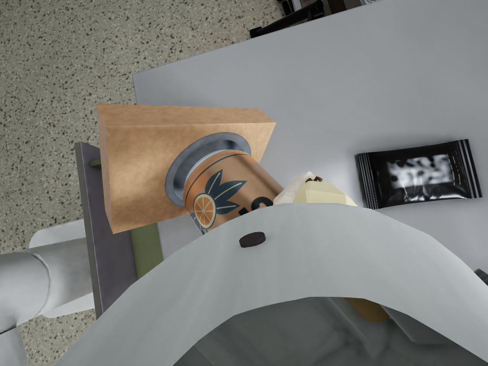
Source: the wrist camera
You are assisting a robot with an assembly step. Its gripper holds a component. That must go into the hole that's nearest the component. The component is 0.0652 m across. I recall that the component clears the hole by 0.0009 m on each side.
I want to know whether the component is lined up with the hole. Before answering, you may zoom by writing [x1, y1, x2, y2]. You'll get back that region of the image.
[80, 60, 250, 230]
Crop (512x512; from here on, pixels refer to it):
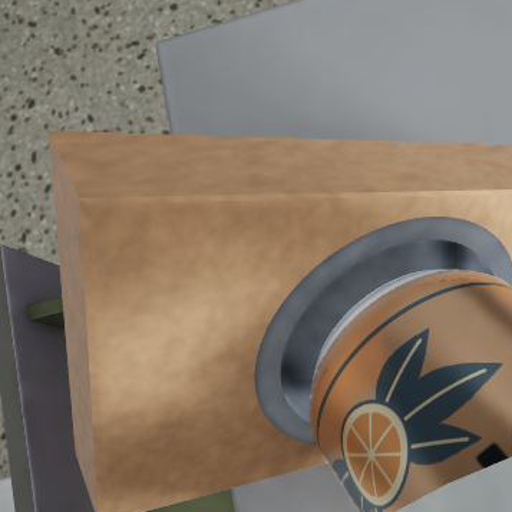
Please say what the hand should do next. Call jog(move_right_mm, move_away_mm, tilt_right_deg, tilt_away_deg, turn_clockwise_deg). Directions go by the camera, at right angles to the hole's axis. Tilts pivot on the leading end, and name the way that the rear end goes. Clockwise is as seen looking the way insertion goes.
jog(-0.4, 4.1, -1, -1, 0)
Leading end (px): [403, 349]
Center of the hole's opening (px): [396, 342]
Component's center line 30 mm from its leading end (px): [464, 424]
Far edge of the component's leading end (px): [436, 392]
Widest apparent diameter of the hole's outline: 243 px
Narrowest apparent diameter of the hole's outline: 154 px
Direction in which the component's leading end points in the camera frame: [-0.57, -0.64, 0.52]
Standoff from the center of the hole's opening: 6.6 mm
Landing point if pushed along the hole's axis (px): [392, 334]
